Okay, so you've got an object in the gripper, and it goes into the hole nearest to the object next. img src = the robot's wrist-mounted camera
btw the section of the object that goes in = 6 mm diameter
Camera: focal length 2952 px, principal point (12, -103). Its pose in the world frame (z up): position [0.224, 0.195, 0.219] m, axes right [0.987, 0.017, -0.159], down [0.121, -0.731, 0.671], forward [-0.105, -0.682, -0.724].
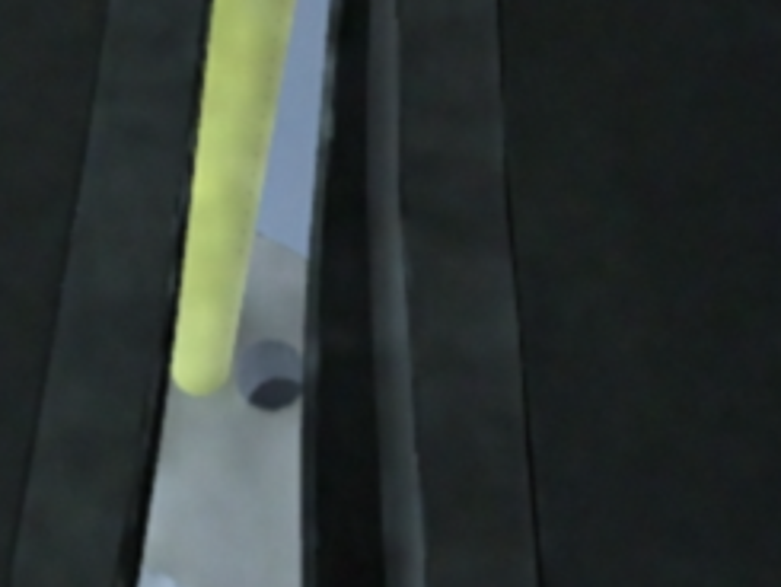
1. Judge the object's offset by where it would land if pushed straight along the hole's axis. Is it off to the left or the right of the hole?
left

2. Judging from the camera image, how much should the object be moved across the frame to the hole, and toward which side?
7 mm toward the right

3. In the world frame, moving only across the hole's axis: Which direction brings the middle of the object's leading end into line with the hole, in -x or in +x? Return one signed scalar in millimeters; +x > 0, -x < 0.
7

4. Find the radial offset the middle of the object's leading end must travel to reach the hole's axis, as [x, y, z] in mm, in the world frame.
[6.9, 0.7, -0.1]

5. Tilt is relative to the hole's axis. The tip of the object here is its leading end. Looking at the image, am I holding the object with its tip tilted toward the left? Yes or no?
Yes

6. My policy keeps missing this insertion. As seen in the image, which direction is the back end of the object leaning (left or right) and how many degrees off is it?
Right, 6 degrees

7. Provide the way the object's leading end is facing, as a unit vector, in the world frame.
[-0.02, -0.89, -0.45]

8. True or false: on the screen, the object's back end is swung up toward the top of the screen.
False

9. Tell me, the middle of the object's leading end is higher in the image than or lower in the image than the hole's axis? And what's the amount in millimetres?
Higher, 1 mm

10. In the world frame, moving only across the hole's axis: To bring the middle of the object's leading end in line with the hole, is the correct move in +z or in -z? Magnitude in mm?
0 mm

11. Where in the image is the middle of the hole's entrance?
(270, 374)

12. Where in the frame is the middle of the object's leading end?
(199, 365)

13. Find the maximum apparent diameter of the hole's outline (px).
73 px

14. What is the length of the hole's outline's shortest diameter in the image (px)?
70 px

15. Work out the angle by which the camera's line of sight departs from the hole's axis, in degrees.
14°

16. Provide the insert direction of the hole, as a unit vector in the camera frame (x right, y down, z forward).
[0.14, 0.38, 0.91]

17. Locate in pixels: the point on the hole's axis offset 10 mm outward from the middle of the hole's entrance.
(264, 350)

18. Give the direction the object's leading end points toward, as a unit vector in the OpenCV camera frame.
[0.03, 0.34, 0.94]

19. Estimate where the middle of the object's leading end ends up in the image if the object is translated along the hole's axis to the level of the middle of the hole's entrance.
(201, 370)
